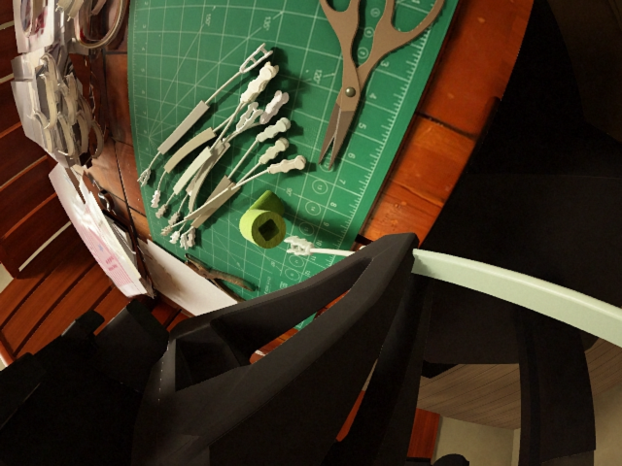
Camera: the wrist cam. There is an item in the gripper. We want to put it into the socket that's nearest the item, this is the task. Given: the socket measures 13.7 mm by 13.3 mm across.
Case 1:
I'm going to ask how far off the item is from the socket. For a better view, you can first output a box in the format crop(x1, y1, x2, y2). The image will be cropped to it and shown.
crop(240, 180, 340, 280)
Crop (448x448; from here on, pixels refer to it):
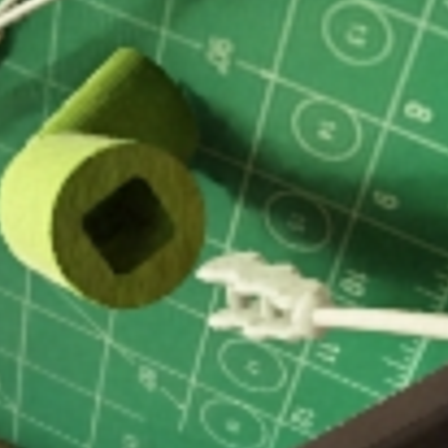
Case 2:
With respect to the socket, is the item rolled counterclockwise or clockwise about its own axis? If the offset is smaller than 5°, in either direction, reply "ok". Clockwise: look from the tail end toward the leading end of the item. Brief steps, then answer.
Across its leading end, its midline runs from [219, 255] to [232, 318]
Matched to the socket, that would run from [208, 261] to [242, 312]
So it's rolled about 22° clockwise
Final answer: clockwise
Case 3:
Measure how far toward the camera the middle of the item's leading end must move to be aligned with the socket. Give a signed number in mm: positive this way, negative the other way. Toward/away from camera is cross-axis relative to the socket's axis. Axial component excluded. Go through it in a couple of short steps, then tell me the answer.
Leading end at [225, 287], socket at [129, 226]
Gap along the axis ≈ 25.0 mm
Pushed straight in, it lands at [166, 263]
Its miss has a component of 47.2 px away from the camera
Scale that way ≈ 5.45 px/mm
Offset = 47.2 / 5.45 = 8.7 mm
Final answer: 8.7
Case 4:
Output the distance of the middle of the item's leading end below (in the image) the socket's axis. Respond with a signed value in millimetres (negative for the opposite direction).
3.7
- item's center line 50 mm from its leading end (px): [389, 354]
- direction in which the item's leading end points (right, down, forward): [-0.45, -0.12, 0.89]
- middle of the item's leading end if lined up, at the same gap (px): [185, 245]
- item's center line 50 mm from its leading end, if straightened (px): [401, 356]
